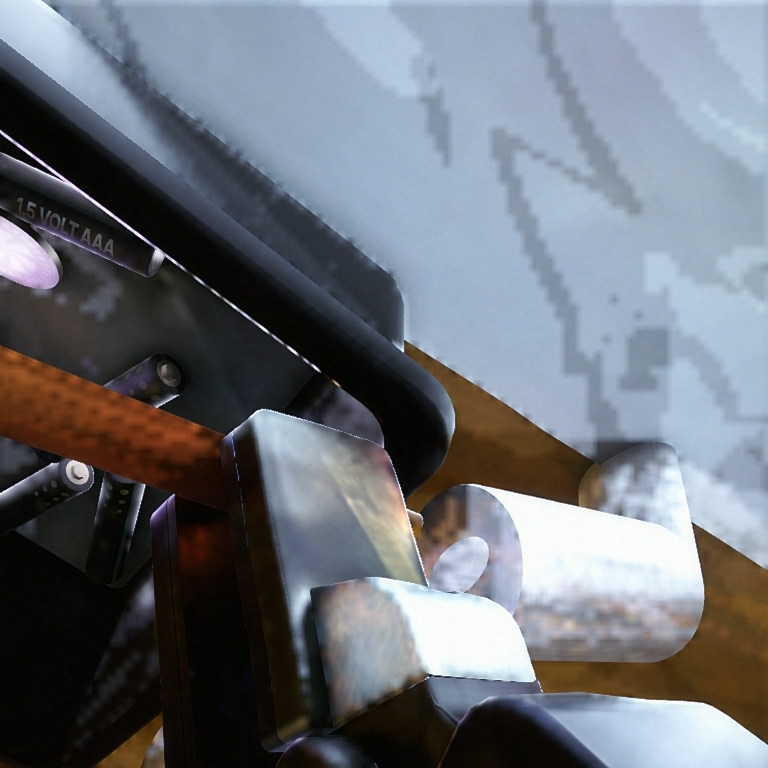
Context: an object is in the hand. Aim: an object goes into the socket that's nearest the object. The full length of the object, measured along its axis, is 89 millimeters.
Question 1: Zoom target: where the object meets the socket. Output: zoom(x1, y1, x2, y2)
zoom(80, 308, 540, 768)
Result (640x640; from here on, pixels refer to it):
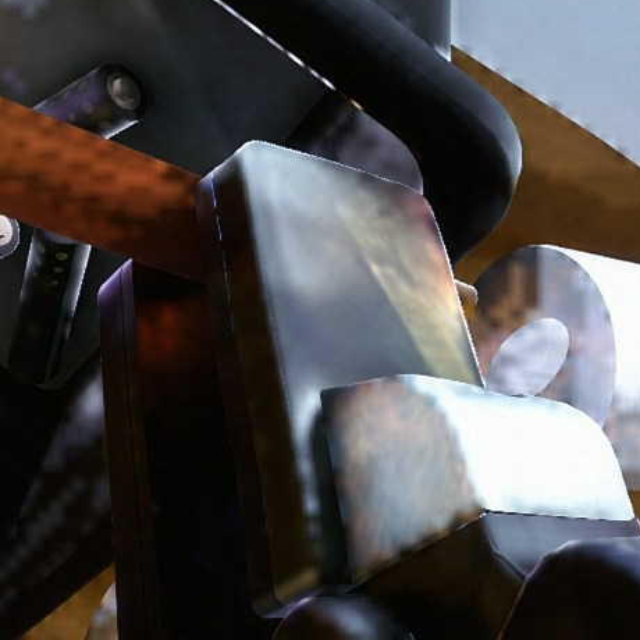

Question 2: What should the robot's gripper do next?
Swing the object's rear end 9° down in the image and 2° toward the camera, pivoting on its leading end. Move the object 3.2 mm down in the image and 2.0 mm toward the camera. Then push it straight in.
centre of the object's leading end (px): (445, 321)
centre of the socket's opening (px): (525, 362)
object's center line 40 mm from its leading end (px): (104, 195)
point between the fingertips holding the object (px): (259, 240)
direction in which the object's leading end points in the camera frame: [0.75, 0.38, 0.54]

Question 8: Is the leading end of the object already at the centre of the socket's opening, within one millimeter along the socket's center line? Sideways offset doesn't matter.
no
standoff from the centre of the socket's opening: 10.7 mm
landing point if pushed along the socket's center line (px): (516, 331)
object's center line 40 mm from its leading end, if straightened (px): (91, 269)
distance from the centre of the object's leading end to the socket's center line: 3.8 mm
